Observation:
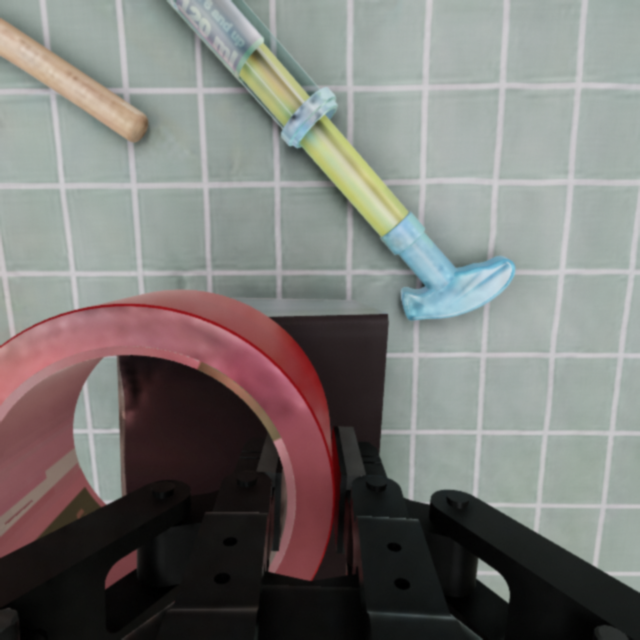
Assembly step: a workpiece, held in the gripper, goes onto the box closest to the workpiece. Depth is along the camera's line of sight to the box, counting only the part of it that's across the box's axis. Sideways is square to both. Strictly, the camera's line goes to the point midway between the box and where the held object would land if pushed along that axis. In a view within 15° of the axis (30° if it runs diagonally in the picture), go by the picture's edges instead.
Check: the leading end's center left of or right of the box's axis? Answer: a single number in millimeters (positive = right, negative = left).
-25.8
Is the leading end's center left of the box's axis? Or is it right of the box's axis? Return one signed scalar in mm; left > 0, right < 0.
25.8
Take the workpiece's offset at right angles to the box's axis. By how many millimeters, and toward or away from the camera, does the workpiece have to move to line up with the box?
3.0 mm away from the camera.
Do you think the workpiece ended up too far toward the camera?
Yes
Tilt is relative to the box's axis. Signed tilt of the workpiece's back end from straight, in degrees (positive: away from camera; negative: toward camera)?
-3°
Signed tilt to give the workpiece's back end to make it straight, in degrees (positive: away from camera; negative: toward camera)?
+3°
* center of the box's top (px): (248, 465)
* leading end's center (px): (185, 435)
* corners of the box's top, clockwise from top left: (110, 309), (390, 321), (370, 602), (125, 591)
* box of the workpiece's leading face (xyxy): [37, 289, 329, 566]
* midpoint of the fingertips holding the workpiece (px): (309, 461)
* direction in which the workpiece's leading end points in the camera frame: [-0.03, -0.16, 0.99]
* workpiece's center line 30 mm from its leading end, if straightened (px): (154, 480)
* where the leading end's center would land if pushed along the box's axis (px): (188, 429)
